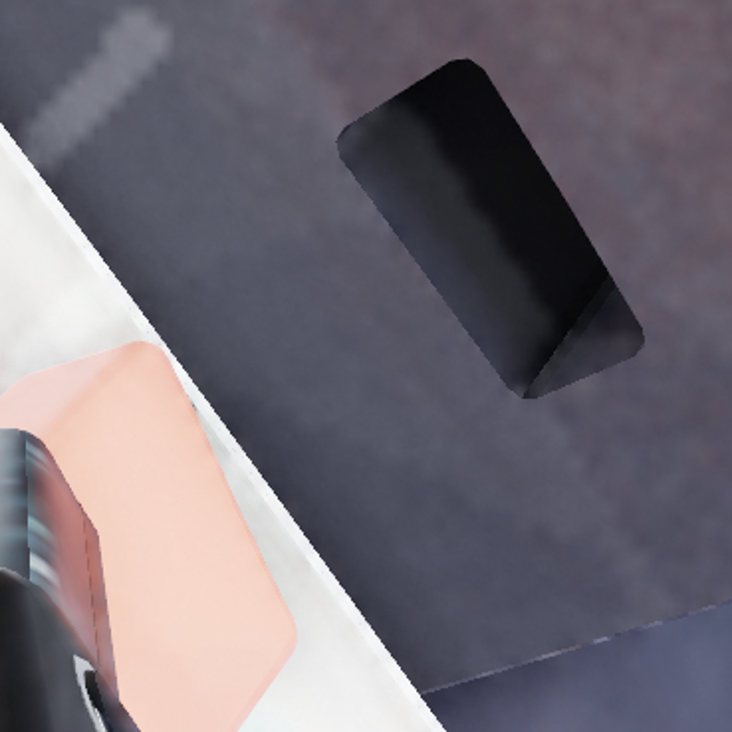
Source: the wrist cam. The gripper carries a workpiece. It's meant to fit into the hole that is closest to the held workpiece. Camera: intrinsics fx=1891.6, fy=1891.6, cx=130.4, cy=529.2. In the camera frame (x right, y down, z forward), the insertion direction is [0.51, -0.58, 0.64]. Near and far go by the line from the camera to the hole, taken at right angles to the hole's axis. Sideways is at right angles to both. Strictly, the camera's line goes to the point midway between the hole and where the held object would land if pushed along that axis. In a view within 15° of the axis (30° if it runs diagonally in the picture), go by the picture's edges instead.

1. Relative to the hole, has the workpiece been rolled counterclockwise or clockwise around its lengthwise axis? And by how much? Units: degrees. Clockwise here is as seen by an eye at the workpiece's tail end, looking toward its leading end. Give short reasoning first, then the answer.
Across its leading end, its midline runs from (87, 348) to (253, 647)
Matched to the hole, that would run from (62, 359) to (279, 640)
So it's rolled about 11° clockwise
=> 11° clockwise
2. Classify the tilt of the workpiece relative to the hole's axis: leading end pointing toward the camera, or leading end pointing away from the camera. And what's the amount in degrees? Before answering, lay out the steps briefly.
Leading end at (173, 502)
10 mm back along its center line: (95, 595)
If it were straight, that would be at (87, 600)
The difference has a component of 8.5 px toward the camera
At about 10.54 px/mm, that's 8.5 / 10.54 = 0.8 mm
Its tail end leans asin(0.8 / 10) = 5° that way, so its leading end points away from the camera
=> 5° away
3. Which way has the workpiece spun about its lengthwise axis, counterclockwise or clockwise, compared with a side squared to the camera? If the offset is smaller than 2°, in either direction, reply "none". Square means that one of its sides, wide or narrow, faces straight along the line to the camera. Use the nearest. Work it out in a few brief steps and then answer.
Across its leading end, its midline runs from (87, 348) to (253, 647)
Square to the camera, that would run from (33, 386) to (312, 618)
So it's rolled about 28° clockwise
=> Clockwise
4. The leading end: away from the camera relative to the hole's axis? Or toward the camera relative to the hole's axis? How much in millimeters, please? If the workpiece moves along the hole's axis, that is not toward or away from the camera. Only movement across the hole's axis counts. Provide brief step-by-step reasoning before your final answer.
Leading end at (173, 502), hole at (495, 237)
Gap along the axis ≈ 30.9 mm
Pushed straight in, it lands at (386, 257)
Its miss has a component of 84.8 px away from the camera
Scale that way ≈ 11.52 px/mm
Offset = 84.8 / 11.52 = 7.4 mm
=> 7.4 mm away
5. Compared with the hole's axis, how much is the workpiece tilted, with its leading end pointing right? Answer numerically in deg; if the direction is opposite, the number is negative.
-1
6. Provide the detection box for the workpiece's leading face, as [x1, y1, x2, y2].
[30, 330, 303, 654]
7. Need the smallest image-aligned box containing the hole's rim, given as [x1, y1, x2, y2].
[338, 64, 639, 398]
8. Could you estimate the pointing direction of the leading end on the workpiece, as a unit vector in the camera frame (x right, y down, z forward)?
[0.46, -0.55, 0.70]
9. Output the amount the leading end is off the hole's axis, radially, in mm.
8.9
